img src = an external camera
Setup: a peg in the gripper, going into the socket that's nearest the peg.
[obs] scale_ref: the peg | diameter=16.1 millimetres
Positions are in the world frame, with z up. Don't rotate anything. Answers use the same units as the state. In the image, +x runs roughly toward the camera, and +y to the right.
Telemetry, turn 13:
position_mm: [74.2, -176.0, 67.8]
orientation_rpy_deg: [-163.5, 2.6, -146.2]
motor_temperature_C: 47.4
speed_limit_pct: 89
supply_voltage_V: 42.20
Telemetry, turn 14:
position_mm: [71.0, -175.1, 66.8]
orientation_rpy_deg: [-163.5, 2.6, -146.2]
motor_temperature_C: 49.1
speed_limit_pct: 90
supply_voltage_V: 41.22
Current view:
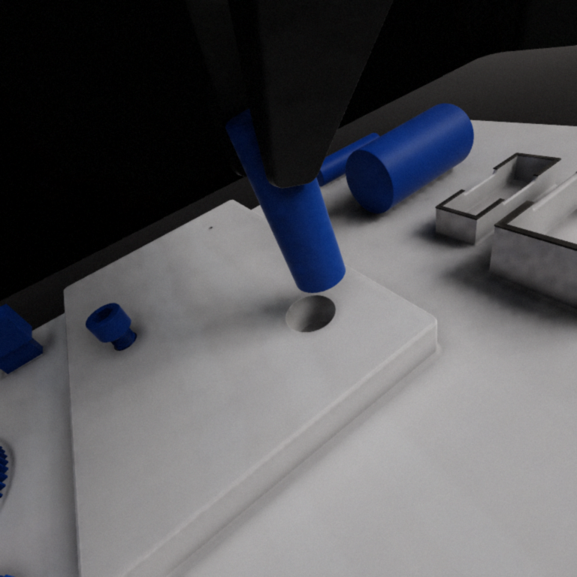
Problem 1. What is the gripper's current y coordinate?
-175.1

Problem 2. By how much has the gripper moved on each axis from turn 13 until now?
[-3.2, 0.9, -1.0]

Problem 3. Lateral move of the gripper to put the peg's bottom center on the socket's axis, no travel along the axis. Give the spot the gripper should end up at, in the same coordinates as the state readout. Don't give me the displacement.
[73.2, -181.6, 66.8]

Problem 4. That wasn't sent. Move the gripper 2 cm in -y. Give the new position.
[71.0, -195.1, 66.8]
